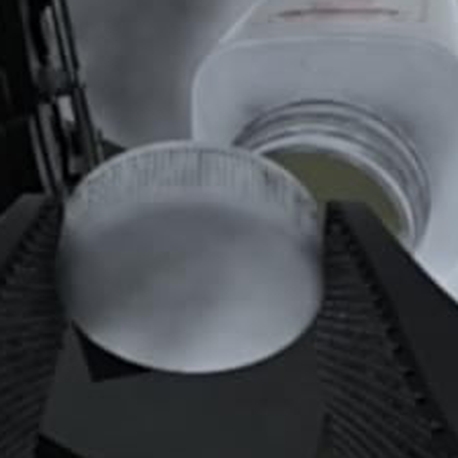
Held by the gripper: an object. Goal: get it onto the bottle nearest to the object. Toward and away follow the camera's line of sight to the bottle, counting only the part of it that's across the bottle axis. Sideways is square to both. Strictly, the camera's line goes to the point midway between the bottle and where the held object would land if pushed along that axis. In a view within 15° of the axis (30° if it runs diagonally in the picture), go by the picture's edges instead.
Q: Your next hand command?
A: Swing the object's rear end 19° left and 9° to the near side, pivoting on its leading end. Shift the object 16.9 mm right. Then slide it straight on.
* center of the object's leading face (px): (192, 241)
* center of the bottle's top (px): (309, 240)
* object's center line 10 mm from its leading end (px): (190, 290)
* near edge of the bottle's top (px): (352, 154)
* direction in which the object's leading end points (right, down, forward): [0.00, -0.52, 0.85]
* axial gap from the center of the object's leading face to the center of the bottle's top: 16.3 mm
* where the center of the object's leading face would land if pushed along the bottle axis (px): (220, 196)
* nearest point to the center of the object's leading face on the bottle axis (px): (290, 291)
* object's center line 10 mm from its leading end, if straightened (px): (171, 275)
